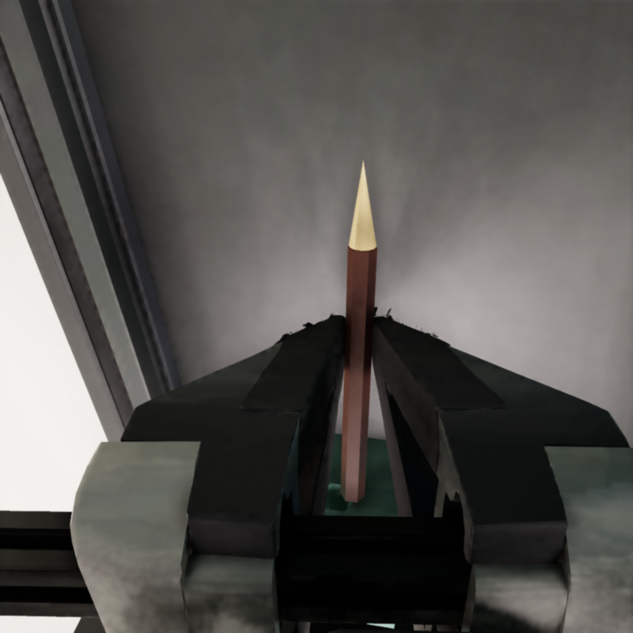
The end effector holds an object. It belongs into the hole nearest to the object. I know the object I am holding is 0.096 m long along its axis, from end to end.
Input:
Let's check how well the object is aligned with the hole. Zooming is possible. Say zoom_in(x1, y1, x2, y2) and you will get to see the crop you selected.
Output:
zoom_in(300, 410, 450, 560)
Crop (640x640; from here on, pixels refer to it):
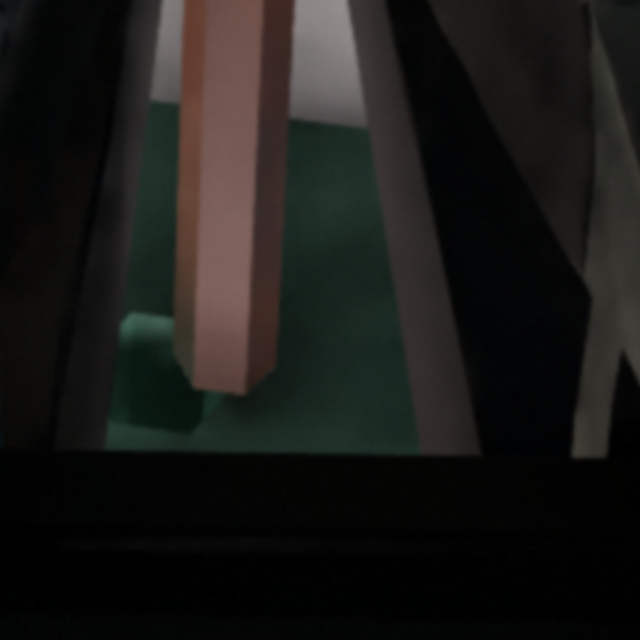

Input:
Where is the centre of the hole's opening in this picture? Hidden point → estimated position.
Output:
(160, 372)

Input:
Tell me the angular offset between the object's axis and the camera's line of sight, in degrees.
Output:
48°

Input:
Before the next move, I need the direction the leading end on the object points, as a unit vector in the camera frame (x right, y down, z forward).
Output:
[-0.01, 0.89, 0.45]

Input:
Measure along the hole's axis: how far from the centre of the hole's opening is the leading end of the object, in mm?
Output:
1.4 mm

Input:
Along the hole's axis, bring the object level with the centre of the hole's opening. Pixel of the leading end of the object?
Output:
(223, 377)

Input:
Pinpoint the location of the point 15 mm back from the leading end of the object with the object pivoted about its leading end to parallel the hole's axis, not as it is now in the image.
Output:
(232, 210)

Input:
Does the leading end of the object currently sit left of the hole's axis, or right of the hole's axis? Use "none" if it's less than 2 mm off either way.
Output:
Right

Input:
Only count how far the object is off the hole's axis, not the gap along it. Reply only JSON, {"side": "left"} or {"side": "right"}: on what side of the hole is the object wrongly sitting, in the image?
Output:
{"side": "right"}

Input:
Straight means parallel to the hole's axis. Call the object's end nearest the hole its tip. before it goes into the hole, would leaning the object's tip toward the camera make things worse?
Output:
yes
